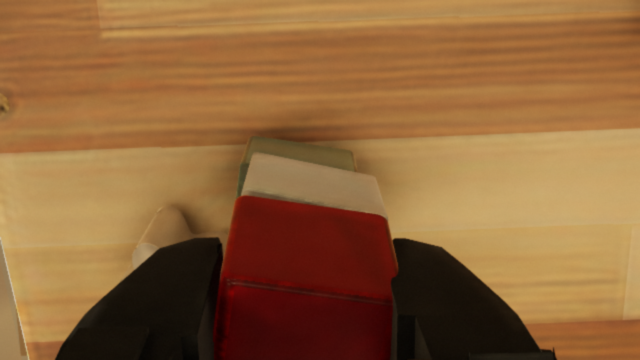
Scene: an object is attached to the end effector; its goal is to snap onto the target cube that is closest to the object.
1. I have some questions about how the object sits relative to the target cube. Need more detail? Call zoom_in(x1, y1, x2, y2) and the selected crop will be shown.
zoom_in(150, 90, 420, 360)
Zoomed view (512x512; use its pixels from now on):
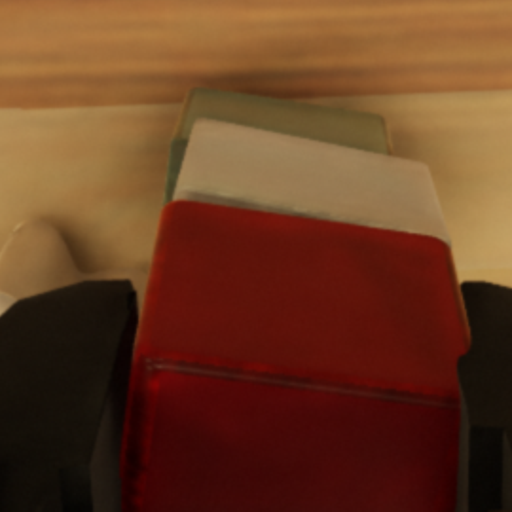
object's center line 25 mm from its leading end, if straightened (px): x=282, y=460
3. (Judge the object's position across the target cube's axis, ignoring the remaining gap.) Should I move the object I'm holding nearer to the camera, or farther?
I should move it farther.
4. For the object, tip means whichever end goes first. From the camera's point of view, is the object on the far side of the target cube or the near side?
The near side
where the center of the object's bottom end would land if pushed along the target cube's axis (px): x=286, y=322
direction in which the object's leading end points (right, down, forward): [-0.01, -0.43, 0.90]
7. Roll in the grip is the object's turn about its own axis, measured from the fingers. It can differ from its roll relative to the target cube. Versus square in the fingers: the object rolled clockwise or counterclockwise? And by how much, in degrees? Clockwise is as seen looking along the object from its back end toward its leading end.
clockwise, 10°
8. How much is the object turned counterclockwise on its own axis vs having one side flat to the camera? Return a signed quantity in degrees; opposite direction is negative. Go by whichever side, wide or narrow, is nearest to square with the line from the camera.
-8
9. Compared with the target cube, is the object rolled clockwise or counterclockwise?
counterclockwise
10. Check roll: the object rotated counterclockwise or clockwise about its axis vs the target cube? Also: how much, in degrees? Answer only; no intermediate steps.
counterclockwise, 3°
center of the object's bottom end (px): x=286, y=339
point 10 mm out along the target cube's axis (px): x=286, y=379
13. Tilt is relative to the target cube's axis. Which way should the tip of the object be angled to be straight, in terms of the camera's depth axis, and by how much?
Away from the camera, 8°
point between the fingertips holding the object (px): x=292, y=374
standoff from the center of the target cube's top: 4 mm
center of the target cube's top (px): x=287, y=338
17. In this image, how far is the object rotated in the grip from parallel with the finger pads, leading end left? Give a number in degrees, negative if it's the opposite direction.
0
